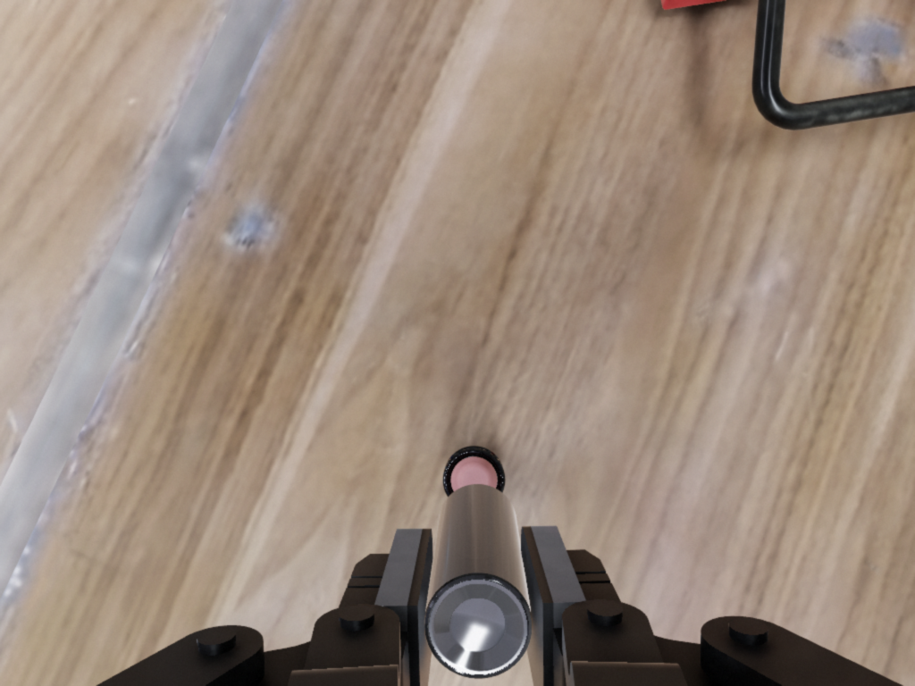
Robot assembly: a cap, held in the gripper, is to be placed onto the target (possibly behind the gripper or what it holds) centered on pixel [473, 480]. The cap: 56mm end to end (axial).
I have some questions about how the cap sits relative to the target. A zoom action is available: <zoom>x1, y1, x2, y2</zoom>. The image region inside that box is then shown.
<zoom>370, 430, 560, 620</zoom>
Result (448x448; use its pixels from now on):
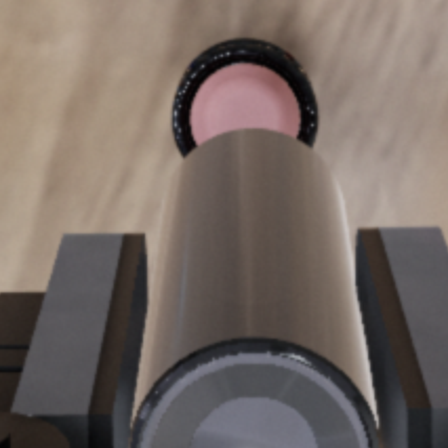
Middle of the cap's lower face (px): (253, 218)
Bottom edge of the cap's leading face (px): (253, 308)

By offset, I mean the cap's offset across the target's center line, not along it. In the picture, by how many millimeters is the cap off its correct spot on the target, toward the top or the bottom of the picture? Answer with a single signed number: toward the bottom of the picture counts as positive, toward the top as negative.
+10 mm

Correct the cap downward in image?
No
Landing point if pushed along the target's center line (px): (253, 214)
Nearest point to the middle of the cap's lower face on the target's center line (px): (244, 121)
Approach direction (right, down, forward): [0.02, 0.15, 0.99]
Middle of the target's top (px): (244, 119)

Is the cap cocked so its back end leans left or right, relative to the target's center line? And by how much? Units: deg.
0°
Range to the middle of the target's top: 19.4 cm
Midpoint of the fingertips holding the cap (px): (252, 377)
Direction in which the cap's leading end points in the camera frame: [0.02, -0.08, 1.00]

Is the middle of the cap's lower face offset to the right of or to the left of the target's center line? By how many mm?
Right, 1 mm

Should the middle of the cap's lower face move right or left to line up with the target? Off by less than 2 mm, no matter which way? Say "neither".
neither

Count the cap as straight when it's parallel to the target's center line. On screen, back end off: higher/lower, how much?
Lower, 13°
